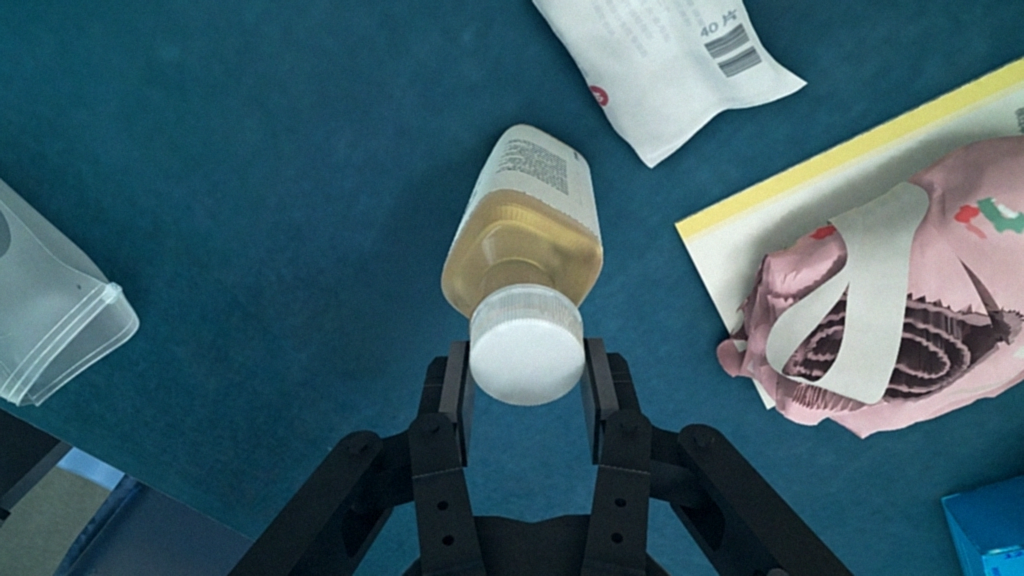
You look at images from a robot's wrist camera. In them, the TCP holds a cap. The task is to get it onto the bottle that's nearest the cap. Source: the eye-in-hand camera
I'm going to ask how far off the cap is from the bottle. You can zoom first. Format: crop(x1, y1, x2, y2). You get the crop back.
crop(440, 230, 640, 430)
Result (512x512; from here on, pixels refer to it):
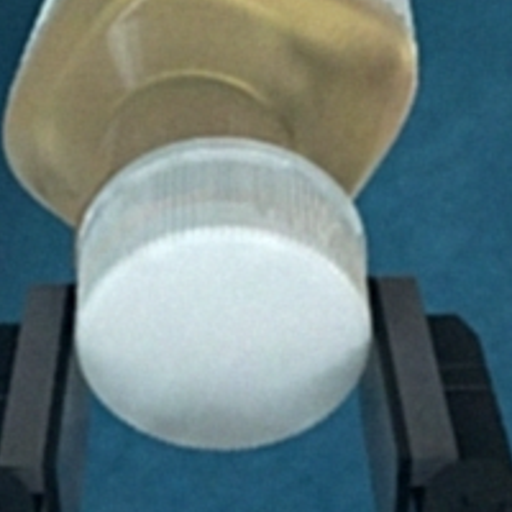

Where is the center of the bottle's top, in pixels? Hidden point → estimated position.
(187, 251)

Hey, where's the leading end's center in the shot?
(220, 255)

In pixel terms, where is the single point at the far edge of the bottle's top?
(178, 345)

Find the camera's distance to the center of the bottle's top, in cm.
20.7 cm

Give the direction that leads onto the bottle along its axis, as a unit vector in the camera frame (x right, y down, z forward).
[0.07, -0.48, 0.88]

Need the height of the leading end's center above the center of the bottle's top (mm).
7.6 mm

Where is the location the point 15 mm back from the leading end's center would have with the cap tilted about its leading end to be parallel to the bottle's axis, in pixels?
(215, 321)

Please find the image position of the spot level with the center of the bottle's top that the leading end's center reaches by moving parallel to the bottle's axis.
(223, 225)

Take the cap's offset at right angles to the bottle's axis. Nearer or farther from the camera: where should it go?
farther

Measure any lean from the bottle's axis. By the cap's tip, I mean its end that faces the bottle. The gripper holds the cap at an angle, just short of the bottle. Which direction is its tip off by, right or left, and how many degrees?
Left, 4 degrees

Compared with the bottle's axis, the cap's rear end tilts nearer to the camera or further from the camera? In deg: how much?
further, 5°

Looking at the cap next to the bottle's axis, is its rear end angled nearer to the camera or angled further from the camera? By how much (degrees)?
further, 5°

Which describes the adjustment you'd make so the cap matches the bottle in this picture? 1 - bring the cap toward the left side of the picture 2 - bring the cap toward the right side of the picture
1

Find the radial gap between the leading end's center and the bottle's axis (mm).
6.6 mm
